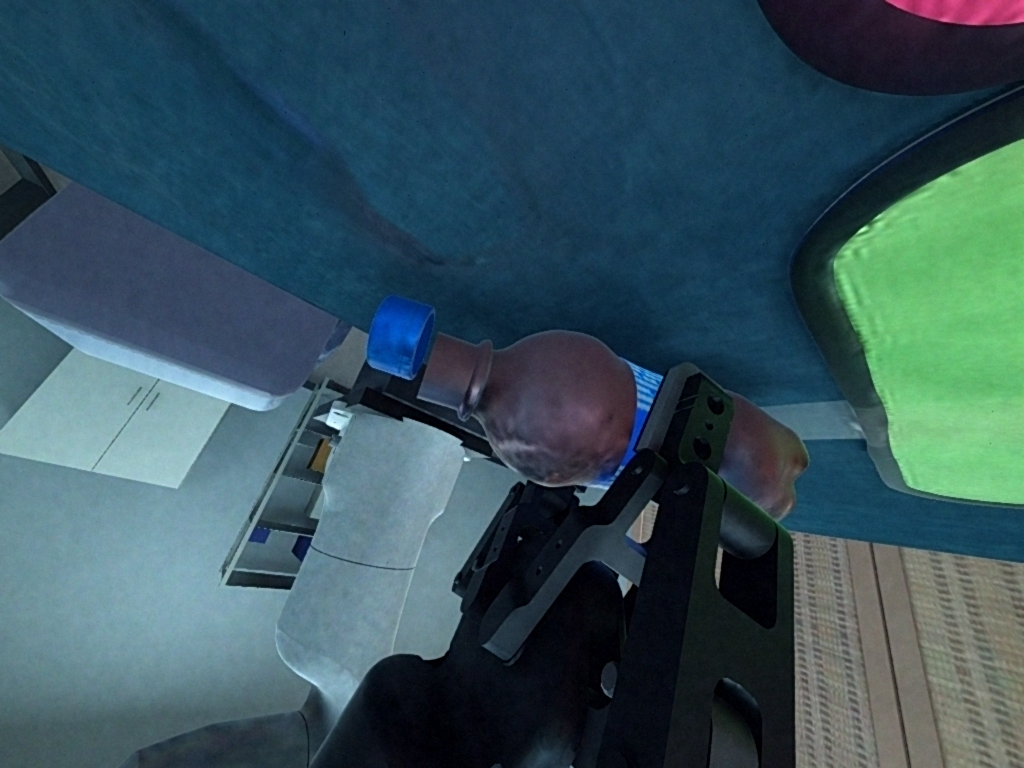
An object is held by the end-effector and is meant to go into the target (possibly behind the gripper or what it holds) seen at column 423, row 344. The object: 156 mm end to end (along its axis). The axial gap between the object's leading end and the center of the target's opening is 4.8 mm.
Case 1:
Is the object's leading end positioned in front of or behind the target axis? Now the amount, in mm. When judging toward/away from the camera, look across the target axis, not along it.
Hard to tell from this view: probably between 17.0 mm in front and 5.0 mm in front. I'd look again from closer, or from another side.

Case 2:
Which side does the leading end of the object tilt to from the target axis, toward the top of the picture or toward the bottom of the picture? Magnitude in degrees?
0°

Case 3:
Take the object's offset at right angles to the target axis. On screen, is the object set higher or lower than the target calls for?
lower
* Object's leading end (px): (426, 364)
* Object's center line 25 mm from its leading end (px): (491, 385)
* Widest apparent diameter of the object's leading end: 70 px
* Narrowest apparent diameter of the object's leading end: 2 px
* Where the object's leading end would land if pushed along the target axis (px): (413, 360)
